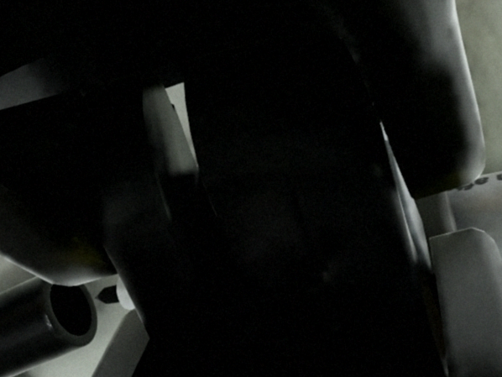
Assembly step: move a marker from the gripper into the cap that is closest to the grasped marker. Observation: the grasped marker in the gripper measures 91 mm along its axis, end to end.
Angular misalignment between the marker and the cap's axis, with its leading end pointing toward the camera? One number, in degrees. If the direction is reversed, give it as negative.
4

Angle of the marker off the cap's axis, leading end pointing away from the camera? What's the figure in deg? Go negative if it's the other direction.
-4

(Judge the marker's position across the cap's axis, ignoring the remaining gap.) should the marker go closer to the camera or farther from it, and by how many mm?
farther from the camera, 2 mm

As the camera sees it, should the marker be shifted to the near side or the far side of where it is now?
the far side

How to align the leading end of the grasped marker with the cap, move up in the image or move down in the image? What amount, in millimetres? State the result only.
0 mm

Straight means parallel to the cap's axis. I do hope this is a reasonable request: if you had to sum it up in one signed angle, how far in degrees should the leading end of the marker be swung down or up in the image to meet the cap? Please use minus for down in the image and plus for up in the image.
-11°

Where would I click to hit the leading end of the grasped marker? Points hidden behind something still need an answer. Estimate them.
(94, 298)

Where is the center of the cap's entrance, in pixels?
(71, 306)

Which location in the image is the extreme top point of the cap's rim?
(58, 278)

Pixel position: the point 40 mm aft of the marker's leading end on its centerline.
(424, 234)

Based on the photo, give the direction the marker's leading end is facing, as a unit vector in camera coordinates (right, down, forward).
[-0.95, 0.19, 0.24]

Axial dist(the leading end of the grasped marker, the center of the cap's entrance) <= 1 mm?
No

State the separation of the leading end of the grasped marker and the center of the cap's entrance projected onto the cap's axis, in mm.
5 mm

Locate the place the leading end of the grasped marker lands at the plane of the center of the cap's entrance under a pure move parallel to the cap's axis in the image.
(63, 311)

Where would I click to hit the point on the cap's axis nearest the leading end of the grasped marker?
(102, 293)
